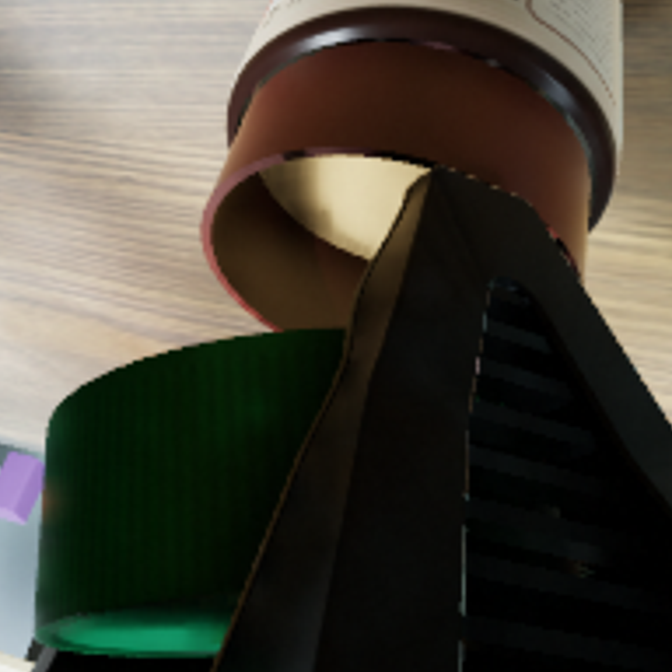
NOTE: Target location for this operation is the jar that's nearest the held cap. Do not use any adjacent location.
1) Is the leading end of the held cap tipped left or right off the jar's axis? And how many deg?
20° left
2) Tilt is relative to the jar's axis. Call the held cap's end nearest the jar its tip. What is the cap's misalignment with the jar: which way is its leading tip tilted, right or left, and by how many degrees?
Left, 20 degrees
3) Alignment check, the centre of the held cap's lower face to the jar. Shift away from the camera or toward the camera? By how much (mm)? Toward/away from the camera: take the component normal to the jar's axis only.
2.1 mm toward
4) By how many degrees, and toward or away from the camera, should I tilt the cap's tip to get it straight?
4 degrees, away from the camera.
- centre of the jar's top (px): [379, 281]
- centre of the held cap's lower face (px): [298, 431]
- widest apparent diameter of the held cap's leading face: 504 px
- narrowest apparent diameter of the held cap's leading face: 164 px
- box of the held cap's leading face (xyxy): [46, 326, 549, 494]
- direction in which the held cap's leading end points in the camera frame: [-0.06, -0.82, 0.57]
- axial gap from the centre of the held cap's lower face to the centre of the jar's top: 26.3 mm
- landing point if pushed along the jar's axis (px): [340, 278]
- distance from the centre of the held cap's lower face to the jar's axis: 6.3 mm
